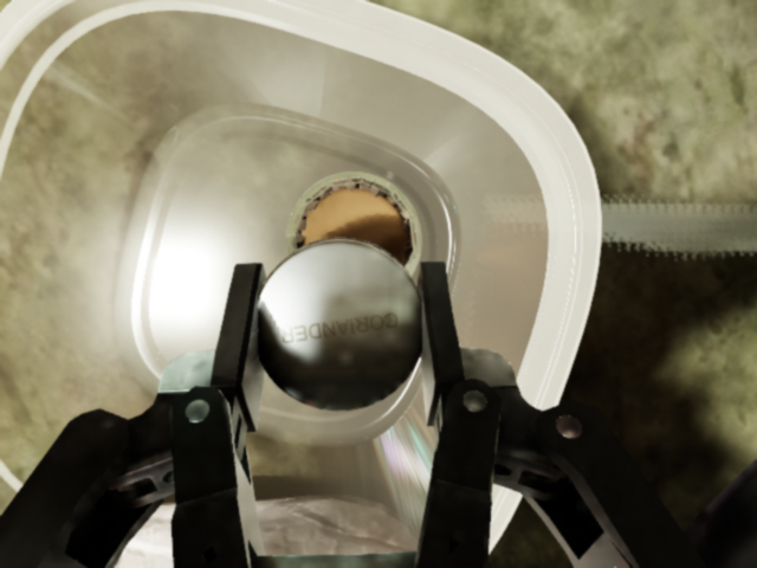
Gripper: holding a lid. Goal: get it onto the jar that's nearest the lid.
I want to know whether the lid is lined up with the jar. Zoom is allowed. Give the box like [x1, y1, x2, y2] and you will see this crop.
[150, 60, 570, 480]
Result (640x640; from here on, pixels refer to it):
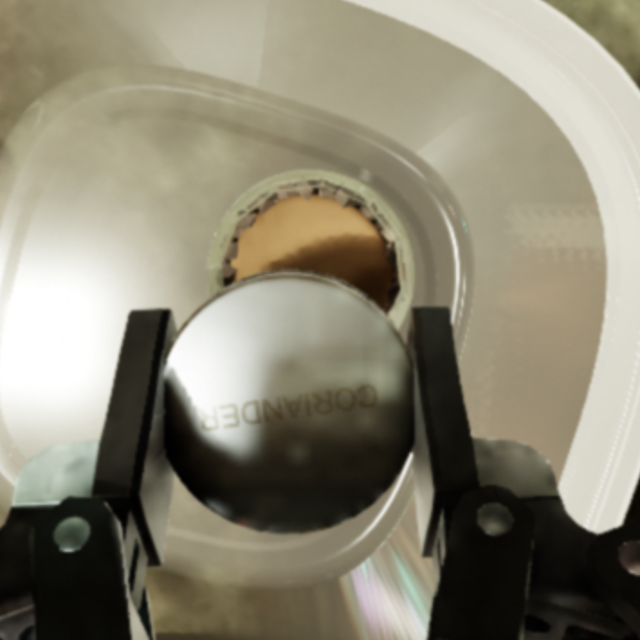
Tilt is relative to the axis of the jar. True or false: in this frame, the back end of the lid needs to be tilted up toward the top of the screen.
False
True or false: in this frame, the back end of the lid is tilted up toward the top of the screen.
True
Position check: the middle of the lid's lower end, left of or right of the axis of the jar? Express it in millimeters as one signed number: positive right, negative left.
-4
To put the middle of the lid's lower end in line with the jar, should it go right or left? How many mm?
4 mm right
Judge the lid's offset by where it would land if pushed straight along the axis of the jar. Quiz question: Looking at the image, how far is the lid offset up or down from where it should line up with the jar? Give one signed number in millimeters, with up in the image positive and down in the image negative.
-20 mm
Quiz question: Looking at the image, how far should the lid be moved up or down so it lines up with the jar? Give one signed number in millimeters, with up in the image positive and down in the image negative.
+20 mm
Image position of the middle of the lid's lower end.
(290, 393)
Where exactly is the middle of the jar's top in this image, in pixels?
(309, 281)
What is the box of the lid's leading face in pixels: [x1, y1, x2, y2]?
[167, 270, 413, 513]
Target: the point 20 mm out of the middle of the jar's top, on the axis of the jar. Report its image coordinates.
(307, 293)
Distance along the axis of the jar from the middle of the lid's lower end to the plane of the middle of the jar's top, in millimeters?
Hard to tell when looking along the axis: about 0 to 8 mm. A look from the side would help.
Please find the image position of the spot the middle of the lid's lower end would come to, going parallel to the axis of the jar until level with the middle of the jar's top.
(291, 388)
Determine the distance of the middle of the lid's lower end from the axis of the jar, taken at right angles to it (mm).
20
